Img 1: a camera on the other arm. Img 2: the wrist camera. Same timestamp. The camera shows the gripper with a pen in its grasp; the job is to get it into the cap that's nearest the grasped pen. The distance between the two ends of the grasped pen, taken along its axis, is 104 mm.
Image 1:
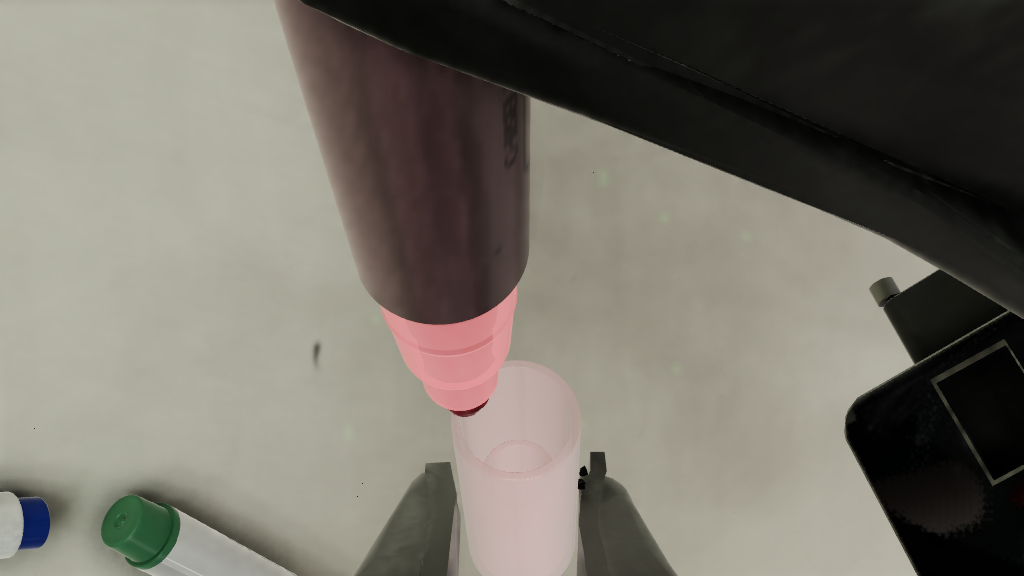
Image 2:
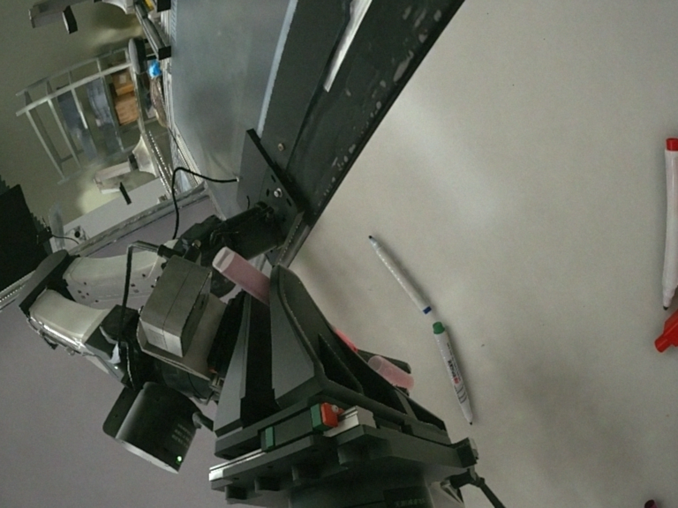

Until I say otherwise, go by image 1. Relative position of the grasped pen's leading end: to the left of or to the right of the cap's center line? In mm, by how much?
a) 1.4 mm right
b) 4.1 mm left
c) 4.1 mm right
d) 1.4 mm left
b

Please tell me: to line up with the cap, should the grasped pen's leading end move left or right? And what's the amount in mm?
right, 4.1 mm

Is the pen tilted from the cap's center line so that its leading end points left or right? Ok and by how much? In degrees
0°

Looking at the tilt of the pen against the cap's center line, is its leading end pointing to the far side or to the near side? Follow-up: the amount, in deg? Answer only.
0°

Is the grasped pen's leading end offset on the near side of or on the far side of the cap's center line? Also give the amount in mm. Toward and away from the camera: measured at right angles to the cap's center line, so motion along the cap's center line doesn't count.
near side, 4.2 mm

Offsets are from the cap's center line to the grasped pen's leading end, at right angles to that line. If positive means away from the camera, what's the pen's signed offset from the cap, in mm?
-4.2 mm

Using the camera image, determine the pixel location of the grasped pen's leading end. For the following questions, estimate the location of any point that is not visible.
x=468, y=406

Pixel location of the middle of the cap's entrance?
x=515, y=418

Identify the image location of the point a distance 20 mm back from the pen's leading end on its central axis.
x=453, y=294

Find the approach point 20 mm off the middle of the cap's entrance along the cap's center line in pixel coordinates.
x=511, y=325

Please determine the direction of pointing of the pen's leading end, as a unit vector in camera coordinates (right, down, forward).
[0.02, 0.47, 0.88]

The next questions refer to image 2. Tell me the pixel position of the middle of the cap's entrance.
x=374, y=364

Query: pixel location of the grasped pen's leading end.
x=356, y=352

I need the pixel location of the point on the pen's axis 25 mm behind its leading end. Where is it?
x=330, y=335

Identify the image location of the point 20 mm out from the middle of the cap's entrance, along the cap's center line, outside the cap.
x=356, y=352

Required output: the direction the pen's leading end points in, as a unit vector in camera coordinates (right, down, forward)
[0.64, 0.58, 0.51]

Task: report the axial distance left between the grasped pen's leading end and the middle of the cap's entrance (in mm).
14.1 mm

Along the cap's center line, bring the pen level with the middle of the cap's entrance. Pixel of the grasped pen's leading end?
x=369, y=360

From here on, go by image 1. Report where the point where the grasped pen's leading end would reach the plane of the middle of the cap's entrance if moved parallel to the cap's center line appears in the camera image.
x=476, y=464

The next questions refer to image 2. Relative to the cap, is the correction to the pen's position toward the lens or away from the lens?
Toward the lens

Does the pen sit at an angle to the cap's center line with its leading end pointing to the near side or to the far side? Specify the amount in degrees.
0°
